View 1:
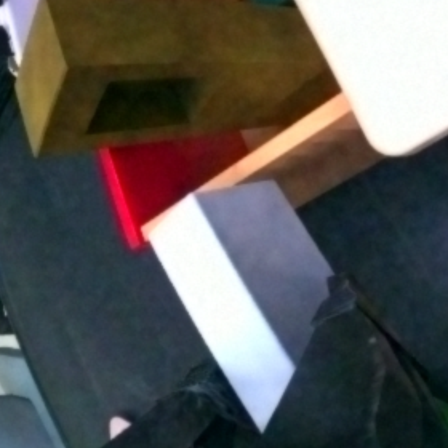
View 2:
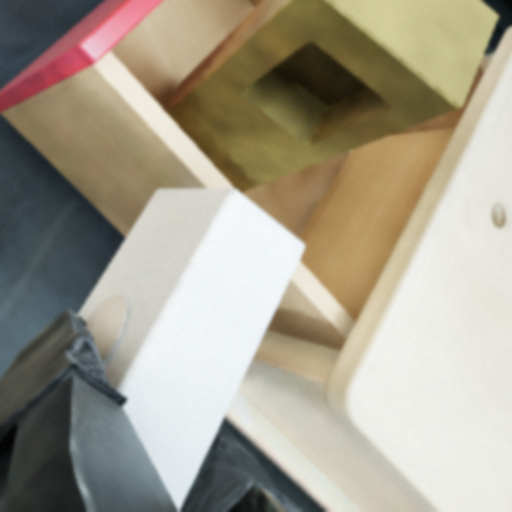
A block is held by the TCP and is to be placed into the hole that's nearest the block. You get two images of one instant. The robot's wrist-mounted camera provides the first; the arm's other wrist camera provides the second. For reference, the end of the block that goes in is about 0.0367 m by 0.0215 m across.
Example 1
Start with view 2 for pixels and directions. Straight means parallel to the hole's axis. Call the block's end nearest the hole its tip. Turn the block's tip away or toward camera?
away

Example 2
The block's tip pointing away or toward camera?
toward

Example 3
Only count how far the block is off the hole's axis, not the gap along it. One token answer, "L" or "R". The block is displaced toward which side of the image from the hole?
L

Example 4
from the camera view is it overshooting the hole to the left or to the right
to the left

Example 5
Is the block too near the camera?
No
